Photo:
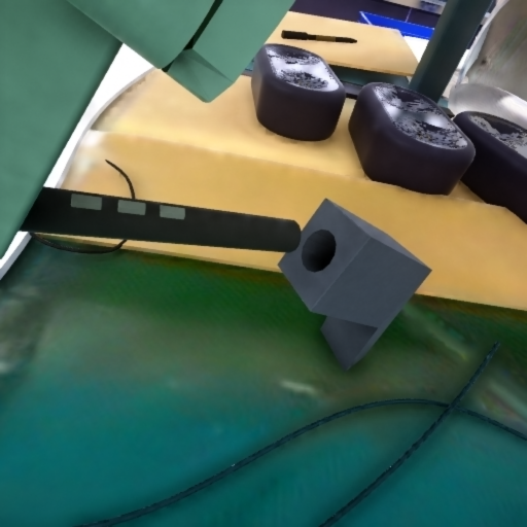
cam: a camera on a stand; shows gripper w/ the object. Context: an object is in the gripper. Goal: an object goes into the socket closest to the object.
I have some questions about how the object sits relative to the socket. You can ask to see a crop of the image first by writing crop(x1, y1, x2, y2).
crop(170, 130, 380, 340)
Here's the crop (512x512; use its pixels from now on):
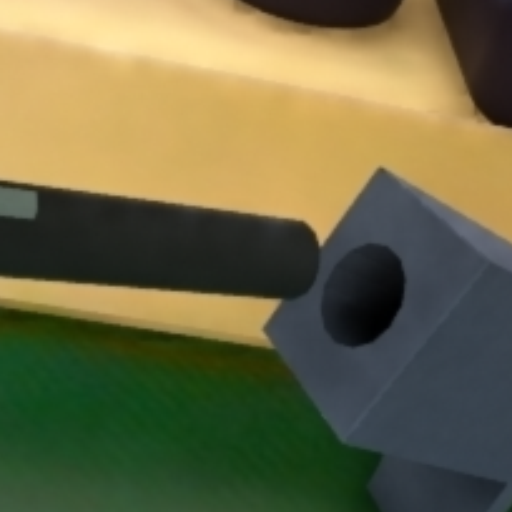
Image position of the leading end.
(302, 260)
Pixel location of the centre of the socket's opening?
(361, 294)
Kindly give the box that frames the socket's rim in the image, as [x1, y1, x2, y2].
[321, 243, 404, 346]
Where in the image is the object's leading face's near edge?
(323, 271)
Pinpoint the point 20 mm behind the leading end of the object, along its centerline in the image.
(160, 245)
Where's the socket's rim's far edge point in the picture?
(326, 279)
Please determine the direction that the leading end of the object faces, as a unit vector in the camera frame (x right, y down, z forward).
[0.89, 0.05, 0.46]
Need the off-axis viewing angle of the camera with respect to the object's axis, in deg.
58
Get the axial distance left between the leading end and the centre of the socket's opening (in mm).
13.9
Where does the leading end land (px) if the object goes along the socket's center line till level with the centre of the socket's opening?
(370, 290)
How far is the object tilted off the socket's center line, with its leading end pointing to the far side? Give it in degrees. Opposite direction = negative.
-8
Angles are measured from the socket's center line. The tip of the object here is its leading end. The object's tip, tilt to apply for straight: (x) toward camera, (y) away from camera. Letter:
y
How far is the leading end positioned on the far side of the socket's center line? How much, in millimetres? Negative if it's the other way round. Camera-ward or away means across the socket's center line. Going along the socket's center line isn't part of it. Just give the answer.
-1.2
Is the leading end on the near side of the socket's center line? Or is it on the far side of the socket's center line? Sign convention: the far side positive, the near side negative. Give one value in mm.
-1.2
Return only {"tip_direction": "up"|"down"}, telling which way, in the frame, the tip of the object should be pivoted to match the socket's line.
{"tip_direction": "down"}
